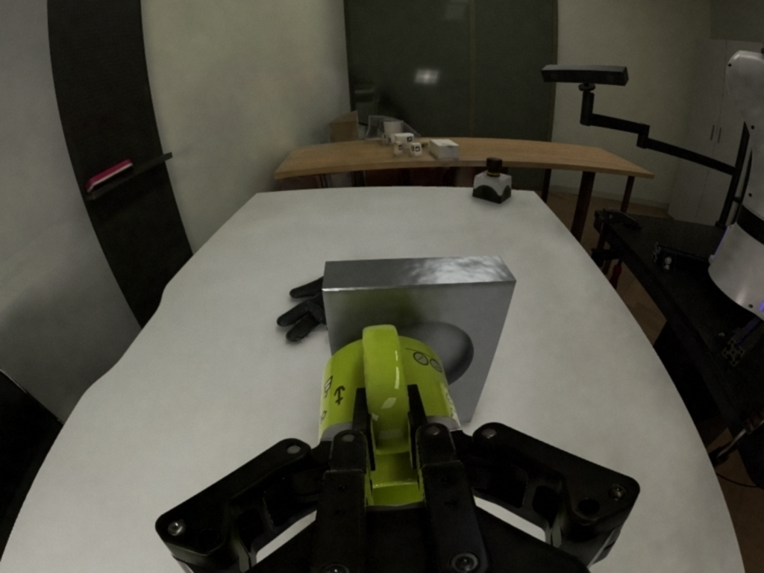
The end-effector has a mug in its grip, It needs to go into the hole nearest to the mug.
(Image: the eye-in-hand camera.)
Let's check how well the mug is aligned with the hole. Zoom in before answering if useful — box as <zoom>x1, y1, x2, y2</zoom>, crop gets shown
<zoom>250, 180, 590, 520</zoom>
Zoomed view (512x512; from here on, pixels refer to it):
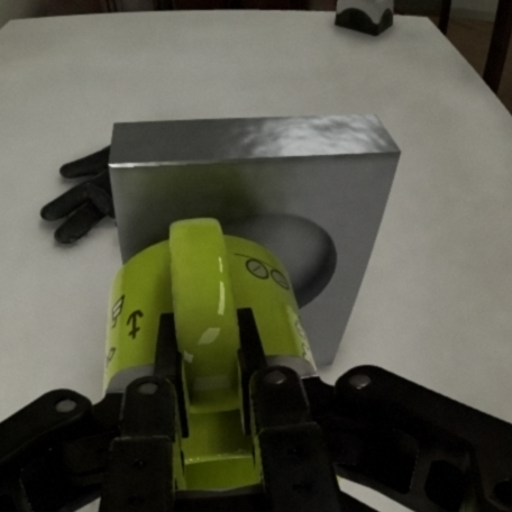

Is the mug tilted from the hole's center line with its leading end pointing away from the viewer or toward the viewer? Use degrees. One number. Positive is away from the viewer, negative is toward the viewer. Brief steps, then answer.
If it were straight, the mug would be seen about 52° from end-on
It's seen about 50° from end-on
Its back end leans 52 - 50 = 2° toward the viewer, so its leading end points away from the viewer
Answer: 2

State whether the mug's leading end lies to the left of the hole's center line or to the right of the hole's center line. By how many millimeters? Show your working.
Leading end at (200, 299), hole at (254, 275)
Gap along the axis ≈ 18.8 mm
Pushed straight in, it lands at (197, 269)
Its miss has a component of 55.8 px to the left
Scale that way ≈ 2.03 px/mm
Offset = 55.8 / 2.03 = 27.5 mm
Answer: Left, 27.5 mm

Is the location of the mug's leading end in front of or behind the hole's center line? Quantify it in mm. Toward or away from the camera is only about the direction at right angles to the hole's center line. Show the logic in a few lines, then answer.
Leading end at (200, 299), hole at (254, 275)
Gap along the axis ≈ 18.8 mm
Pushed straight in, it lands at (197, 269)
Its miss has a component of 14.2 px toward the viewer
Scale that way ≈ 1.33 px/mm
Offset = 14.2 / 1.33 = 10.7 mm
Answer: In front, 10.7 mm
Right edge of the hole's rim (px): (336, 260)
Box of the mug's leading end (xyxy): [109, 233, 289, 350]
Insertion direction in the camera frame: [-0.07, -0.58, 0.81]
